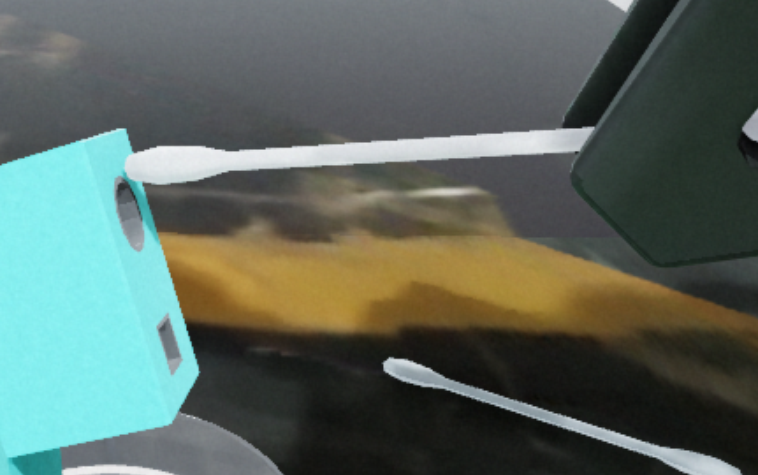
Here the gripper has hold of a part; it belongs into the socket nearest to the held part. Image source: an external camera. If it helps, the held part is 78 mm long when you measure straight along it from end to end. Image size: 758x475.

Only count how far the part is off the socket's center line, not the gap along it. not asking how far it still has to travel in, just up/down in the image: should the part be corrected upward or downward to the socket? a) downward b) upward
a
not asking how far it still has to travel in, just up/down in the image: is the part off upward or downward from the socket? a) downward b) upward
b
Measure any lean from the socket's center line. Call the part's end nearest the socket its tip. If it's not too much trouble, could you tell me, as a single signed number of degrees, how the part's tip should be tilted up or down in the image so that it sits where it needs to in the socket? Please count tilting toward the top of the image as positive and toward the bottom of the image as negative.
-11°
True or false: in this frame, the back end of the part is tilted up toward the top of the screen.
False
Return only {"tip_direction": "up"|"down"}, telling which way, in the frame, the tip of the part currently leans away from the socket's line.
{"tip_direction": "up"}
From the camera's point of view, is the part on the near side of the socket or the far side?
The far side.
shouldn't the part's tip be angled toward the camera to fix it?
yes
